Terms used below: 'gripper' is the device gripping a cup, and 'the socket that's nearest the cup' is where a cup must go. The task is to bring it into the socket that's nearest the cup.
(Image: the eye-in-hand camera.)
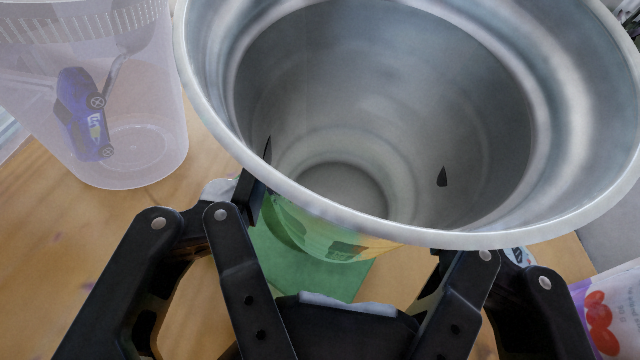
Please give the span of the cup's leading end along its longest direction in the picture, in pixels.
106
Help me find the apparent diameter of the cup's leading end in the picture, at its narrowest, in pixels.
99
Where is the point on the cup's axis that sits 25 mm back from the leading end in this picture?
(342, 192)
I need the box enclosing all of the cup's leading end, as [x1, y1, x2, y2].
[283, 161, 388, 262]
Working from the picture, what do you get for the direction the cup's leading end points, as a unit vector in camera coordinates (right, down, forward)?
[-0.08, 0.42, 0.90]
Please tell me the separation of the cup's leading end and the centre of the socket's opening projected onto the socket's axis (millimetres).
16.2
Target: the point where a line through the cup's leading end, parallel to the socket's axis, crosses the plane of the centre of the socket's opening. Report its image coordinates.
(330, 220)
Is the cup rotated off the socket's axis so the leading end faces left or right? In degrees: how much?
1.5° right
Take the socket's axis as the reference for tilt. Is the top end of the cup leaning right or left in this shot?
Left.
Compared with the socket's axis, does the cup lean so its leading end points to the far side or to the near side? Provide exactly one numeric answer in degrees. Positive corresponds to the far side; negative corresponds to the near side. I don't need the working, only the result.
14.1
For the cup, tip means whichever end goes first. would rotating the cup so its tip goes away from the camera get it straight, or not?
no
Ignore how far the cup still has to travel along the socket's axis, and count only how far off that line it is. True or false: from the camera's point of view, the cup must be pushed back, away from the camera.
True
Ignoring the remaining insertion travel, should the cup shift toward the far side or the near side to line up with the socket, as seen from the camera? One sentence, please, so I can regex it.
It should shift toward the far side.
